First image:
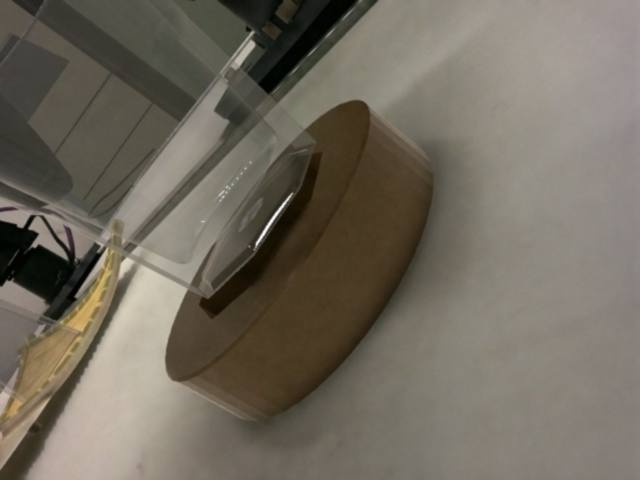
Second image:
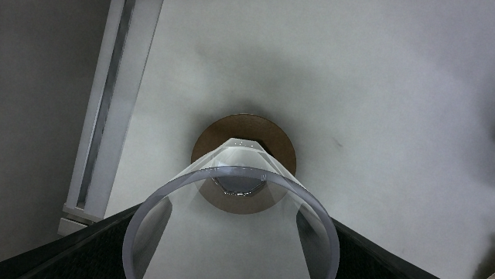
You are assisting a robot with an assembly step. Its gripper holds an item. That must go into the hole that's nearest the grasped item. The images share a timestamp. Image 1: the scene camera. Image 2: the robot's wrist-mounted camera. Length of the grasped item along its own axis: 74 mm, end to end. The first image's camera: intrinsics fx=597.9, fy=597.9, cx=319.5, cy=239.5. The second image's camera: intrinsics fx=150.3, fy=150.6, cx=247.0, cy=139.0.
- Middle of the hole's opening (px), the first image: (258, 231)
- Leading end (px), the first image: (255, 217)
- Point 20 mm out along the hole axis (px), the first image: (193, 187)
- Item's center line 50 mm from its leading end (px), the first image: (80, 92)
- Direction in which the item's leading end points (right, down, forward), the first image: [0.77, 0.56, 0.30]
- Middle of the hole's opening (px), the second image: (243, 167)
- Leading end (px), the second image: (239, 168)
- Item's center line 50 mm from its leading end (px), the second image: (236, 213)
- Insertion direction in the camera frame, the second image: [-0.02, -0.19, 0.98]
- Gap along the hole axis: 0.33 cm
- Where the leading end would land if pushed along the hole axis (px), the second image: (239, 166)
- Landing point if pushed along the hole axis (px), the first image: (265, 225)

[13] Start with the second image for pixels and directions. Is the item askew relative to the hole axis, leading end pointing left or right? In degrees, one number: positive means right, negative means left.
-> 0

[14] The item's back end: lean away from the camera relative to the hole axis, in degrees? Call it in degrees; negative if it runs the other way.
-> +2

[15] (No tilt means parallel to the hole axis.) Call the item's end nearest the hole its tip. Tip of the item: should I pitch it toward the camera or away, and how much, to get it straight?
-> Away, 2°

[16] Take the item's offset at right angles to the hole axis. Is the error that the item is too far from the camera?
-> No

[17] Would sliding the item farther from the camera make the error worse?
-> No
